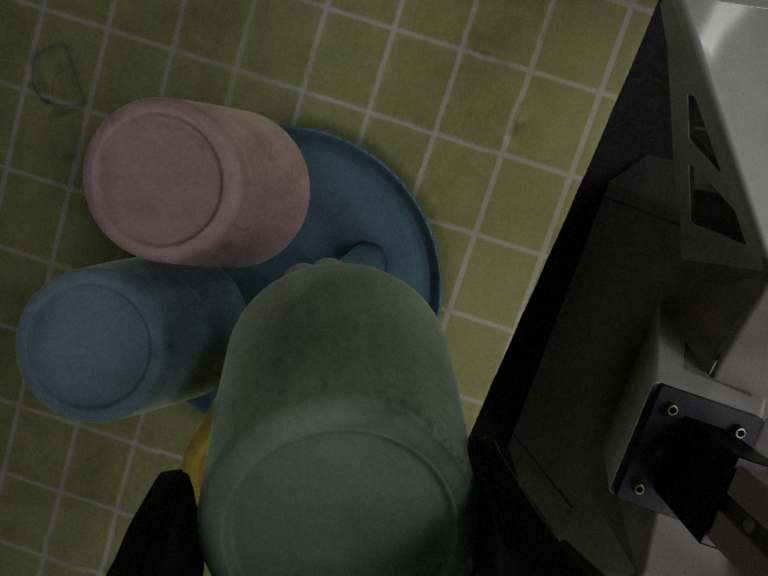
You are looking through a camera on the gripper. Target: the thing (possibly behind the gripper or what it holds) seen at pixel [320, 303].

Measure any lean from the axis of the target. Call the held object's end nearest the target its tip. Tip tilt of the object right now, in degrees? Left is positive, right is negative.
+7.5°

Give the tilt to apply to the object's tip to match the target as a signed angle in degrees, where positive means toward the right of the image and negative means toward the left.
+7.5°

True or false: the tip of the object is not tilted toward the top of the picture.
False

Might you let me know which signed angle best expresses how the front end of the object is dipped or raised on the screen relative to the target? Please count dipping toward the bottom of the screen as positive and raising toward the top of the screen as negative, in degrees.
-7.3°

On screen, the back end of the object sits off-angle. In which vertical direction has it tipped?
Down

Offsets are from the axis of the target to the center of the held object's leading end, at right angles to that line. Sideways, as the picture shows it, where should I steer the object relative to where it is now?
Further left

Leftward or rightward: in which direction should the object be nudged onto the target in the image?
Leftward

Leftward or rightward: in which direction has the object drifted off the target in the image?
Rightward

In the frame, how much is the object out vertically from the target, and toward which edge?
21.6 mm, toward the bottom edge

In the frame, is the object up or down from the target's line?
It's down from the line in the frame.
